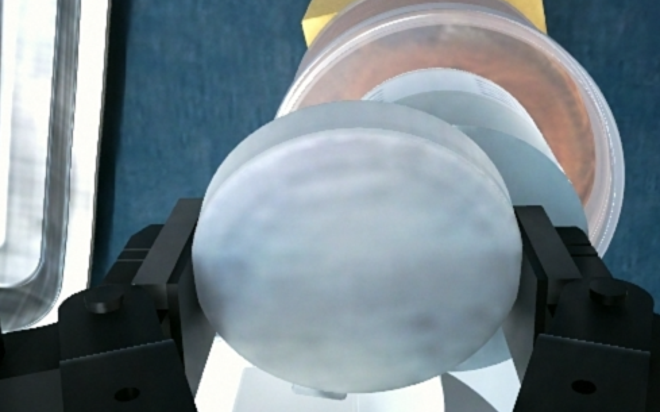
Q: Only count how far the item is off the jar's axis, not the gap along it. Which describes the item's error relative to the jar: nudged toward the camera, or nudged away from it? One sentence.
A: It's nudged toward the camera.
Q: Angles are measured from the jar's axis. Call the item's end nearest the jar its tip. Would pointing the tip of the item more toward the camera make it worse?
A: Yes
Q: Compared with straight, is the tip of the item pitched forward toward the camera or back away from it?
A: The tip is pitched forward toward the camera.
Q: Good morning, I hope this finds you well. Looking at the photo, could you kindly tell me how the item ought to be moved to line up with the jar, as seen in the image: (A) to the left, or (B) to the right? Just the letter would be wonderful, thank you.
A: B
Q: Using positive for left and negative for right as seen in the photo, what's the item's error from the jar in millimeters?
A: +16 mm
